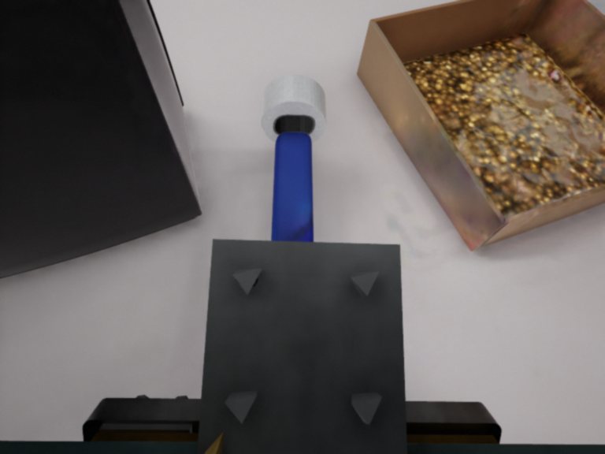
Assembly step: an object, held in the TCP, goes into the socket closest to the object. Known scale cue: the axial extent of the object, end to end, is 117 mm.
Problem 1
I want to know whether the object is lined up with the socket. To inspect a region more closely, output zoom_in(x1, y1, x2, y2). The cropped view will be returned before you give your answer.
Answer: zoom_in(240, 80, 410, 250)
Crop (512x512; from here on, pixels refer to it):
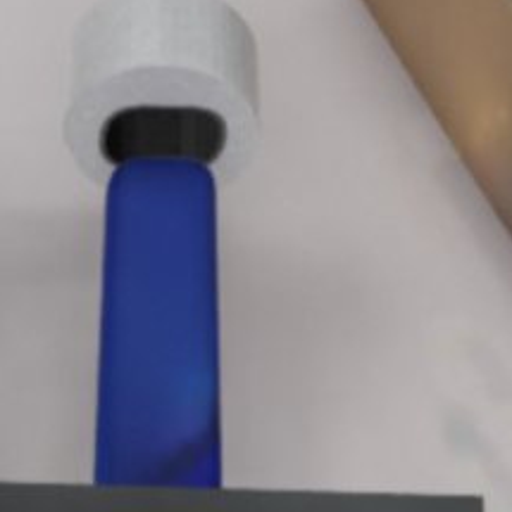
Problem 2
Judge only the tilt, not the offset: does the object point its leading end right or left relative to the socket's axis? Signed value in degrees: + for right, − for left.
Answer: 0
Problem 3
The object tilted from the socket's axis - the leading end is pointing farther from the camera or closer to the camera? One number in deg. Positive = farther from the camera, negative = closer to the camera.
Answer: 1
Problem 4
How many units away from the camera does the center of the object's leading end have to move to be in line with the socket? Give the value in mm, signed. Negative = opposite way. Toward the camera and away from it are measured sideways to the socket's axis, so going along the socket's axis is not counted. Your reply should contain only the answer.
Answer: -6.4
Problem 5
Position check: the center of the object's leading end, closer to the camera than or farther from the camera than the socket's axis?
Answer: farther
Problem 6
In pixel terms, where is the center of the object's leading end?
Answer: (160, 170)
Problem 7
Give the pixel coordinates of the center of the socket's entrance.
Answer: (162, 139)
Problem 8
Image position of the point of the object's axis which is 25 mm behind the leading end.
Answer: (159, 286)
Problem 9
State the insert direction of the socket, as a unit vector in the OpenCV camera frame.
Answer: [-0.01, -0.89, 0.46]
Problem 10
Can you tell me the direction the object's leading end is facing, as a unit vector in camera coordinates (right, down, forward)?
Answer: [0.00, -0.88, 0.48]
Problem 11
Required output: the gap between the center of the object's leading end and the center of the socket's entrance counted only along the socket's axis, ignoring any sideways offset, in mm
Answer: 1.3
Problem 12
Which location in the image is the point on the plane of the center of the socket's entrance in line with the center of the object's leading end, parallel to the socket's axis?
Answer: (160, 165)
